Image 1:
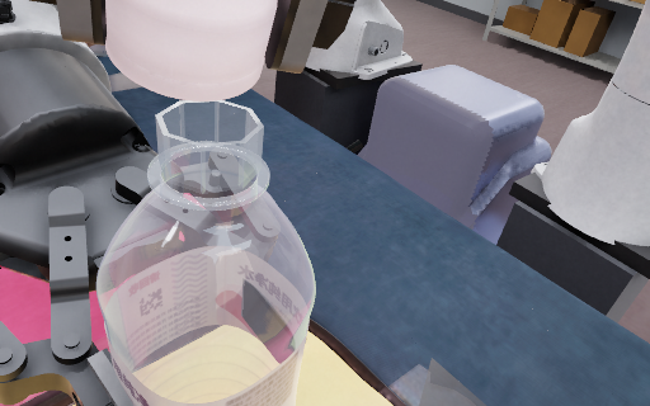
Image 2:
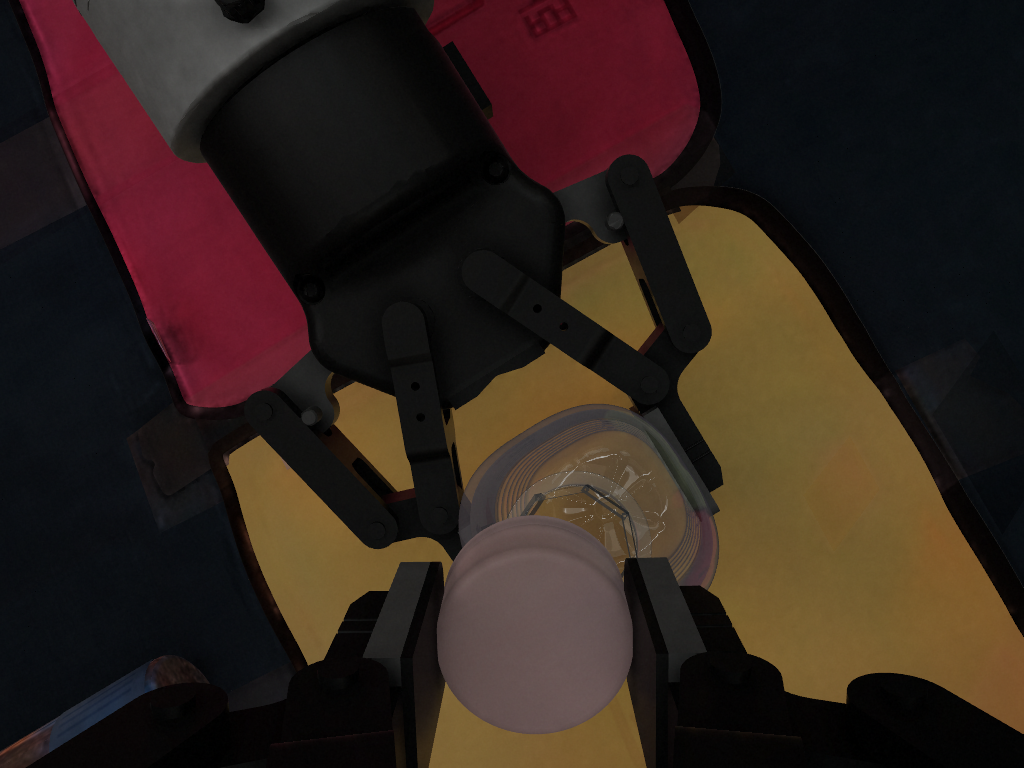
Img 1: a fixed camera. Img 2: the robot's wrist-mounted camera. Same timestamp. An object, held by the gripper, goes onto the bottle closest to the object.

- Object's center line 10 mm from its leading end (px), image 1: (192, 8)
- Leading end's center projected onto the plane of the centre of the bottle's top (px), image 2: (545, 588)
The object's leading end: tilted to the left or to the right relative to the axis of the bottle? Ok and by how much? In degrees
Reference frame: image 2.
7 degrees left
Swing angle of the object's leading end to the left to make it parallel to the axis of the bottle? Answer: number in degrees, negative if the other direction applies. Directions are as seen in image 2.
-7
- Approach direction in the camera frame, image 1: [-0.13, 0.81, 0.58]
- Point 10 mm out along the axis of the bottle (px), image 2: (567, 555)
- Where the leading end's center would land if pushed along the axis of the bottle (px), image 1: (190, 134)
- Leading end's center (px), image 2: (534, 602)
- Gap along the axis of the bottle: 19.9 mm
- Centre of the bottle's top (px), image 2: (571, 551)
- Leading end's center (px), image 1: (187, 51)
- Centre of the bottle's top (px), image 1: (210, 120)
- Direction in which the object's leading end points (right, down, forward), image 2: [0.02, -0.18, 0.98]
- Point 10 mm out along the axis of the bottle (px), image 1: (210, 82)
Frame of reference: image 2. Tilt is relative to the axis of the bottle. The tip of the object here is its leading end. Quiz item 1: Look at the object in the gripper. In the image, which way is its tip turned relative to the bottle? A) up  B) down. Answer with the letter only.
A
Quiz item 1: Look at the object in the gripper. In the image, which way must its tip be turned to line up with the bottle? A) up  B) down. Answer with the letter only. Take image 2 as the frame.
B
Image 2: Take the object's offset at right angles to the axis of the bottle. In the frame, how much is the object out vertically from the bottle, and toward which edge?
7.2 mm, toward the bottom edge
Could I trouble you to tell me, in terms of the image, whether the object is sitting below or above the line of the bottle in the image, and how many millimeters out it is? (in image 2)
Below, 7.2 mm
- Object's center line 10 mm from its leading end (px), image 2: (534, 626)
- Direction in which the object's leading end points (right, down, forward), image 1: [-0.30, 0.61, 0.73]
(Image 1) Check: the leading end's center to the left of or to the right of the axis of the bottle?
Left
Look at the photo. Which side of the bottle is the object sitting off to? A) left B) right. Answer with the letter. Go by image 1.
A
